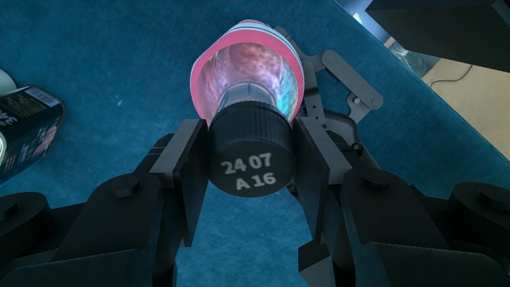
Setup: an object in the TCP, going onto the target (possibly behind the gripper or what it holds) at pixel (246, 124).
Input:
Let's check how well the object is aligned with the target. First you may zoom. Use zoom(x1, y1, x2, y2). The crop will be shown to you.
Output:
zoom(170, 50, 330, 210)
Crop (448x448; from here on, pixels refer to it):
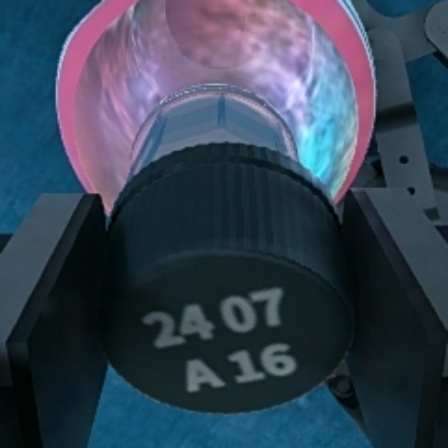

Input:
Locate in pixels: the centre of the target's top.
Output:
[213, 208]

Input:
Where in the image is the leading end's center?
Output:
[224, 238]

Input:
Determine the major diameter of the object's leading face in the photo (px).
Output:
232

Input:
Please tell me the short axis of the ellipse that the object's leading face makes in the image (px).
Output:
176

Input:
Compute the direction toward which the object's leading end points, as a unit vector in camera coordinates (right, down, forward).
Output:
[-0.03, -0.68, 0.73]

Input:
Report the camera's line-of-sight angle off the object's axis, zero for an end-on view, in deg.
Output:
41

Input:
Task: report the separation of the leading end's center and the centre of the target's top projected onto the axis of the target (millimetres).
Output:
5.6

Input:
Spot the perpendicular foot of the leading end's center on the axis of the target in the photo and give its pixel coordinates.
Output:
[212, 224]

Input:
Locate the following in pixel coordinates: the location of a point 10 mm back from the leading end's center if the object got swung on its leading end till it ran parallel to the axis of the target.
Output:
[225, 272]

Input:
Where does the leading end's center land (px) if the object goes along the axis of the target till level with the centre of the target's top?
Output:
[224, 222]

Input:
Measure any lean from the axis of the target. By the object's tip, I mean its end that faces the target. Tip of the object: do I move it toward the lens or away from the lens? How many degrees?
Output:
Away from the lens, 17°

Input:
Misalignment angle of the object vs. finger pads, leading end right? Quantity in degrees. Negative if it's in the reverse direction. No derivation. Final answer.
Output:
0

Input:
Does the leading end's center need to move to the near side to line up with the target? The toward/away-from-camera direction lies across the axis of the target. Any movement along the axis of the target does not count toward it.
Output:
Yes

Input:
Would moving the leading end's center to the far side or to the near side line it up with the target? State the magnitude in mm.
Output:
2.0 mm to the near side
